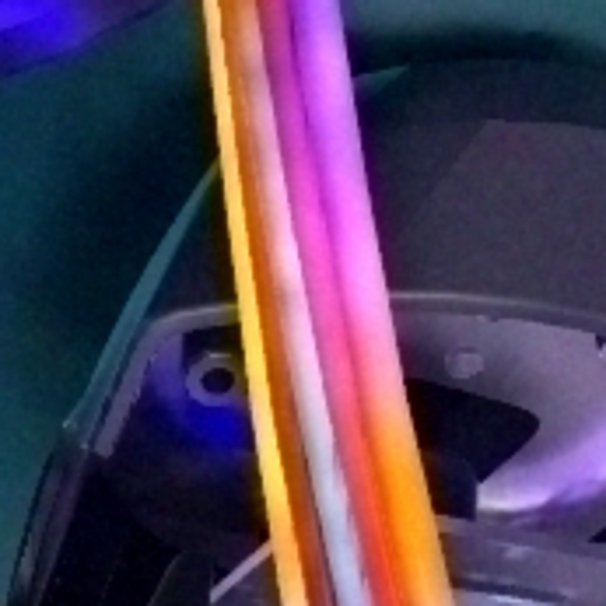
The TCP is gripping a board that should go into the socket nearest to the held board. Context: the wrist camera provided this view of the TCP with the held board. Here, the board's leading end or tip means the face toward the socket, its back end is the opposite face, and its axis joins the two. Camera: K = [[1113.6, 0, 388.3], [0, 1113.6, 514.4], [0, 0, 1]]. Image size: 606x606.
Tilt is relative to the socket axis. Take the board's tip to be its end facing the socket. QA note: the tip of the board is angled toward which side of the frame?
Right
